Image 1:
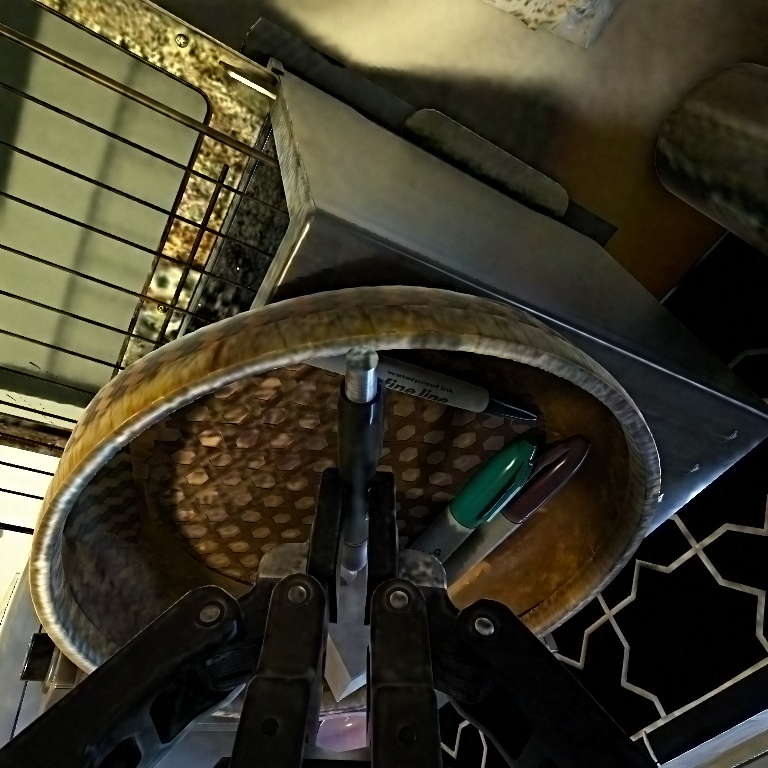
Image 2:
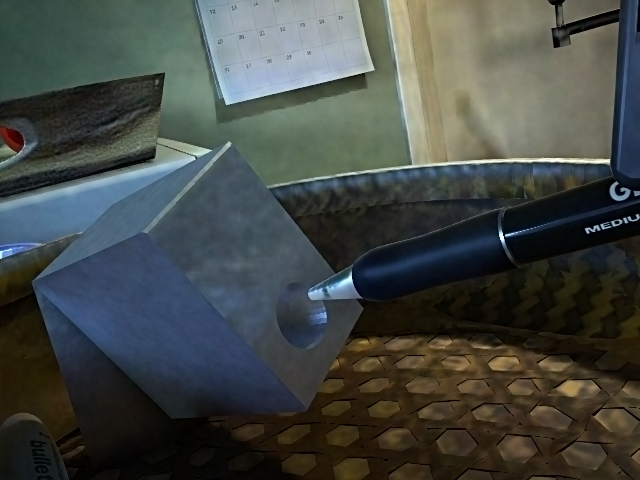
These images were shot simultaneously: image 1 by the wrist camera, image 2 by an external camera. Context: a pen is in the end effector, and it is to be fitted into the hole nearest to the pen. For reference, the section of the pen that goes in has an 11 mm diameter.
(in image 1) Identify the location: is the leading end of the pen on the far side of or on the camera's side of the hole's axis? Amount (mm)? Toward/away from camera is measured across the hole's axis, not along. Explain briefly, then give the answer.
Image 1: leading end at [352, 571], hole at [339, 567]
Image 2: leading end at [312, 294], hole at [302, 315]
Let g be the gap along the axis, d the offset away from image 1's camera, and s the offset to the right in image 1
s ≈ 5.8 mm
In image 1 it looks 0.2 mm out along the axis: 0.32 g + 0.95 d - 0.03 s = 0.2
In image 2 it looks 3.0 mm out along the axis: 0.68 g - 0.13 d - 0.72 s = 3.0
Solving: g = 10.0 mm, d = -3.0 mm
Answer: Camera's side, 3.0 mm
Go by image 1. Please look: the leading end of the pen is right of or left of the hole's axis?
Right
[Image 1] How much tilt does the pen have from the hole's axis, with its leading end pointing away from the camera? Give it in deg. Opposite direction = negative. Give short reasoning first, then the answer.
Leading end at [352, 571]
50 mm back along its center line: [354, 527]
If it were straight, that would be at [369, 524]
The difference has a component of 7.8 px towards the camera
At about 2.79 px/mm, that's 7.8 / 2.79 = 2.8 mm
Its rear end leans asin(2.8 / 50) = 3° that way, so its leading end points away from the camera
Answer: +3
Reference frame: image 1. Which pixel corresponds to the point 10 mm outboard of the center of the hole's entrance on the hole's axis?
[341, 559]
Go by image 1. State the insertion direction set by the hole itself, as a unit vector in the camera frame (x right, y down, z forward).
[-0.16, 0.58, 0.80]
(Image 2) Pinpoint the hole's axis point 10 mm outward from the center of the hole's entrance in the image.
[332, 309]
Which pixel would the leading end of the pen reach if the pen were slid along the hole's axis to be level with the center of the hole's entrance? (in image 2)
[282, 301]
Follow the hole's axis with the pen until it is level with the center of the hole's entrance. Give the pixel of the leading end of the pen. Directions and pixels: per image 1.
[349, 578]
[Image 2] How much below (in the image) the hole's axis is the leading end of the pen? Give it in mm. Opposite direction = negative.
-4.1
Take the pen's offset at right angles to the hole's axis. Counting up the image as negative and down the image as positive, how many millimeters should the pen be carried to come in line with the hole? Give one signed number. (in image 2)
+4.1 mm
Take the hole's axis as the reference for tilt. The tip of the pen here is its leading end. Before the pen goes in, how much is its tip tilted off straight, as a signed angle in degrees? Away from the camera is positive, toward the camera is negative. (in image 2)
-6°
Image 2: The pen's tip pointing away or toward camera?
toward
